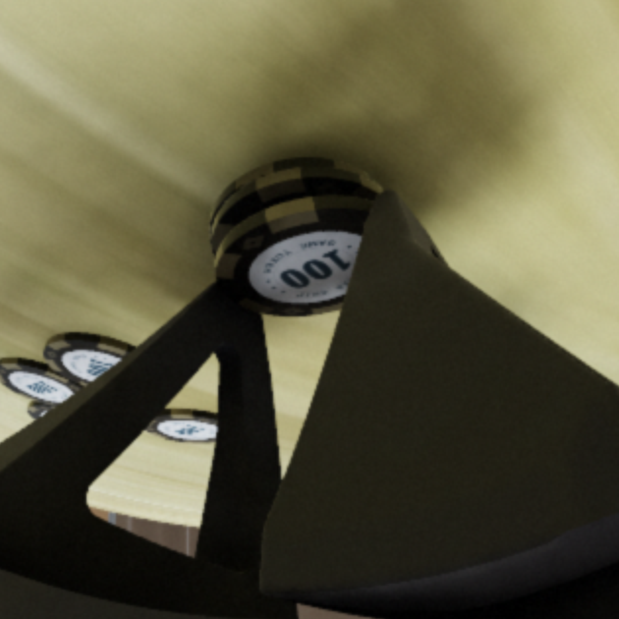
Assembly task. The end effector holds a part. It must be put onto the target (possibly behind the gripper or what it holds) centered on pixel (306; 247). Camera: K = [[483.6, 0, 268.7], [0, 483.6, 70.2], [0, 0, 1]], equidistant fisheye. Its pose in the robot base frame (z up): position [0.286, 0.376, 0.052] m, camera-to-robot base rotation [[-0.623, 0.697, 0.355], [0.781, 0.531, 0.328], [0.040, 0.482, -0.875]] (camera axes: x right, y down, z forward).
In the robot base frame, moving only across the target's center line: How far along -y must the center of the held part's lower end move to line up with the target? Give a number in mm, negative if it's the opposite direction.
0.9
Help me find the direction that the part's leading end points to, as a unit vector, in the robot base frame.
[-0.03, -0.08, -1.00]
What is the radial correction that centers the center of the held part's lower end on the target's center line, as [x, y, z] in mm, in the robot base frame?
[0.3, -0.9, 0.0]
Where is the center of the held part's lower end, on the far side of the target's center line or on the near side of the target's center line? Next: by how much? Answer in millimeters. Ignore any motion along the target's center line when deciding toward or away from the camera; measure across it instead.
0.5 mm to the far side
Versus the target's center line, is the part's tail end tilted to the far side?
Yes
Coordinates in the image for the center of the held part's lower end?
[312, 258]
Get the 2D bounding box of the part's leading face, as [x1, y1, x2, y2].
[215, 195, 406, 305]
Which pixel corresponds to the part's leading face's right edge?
[405, 240]
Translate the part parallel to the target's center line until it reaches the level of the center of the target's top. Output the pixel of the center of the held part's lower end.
[310, 247]
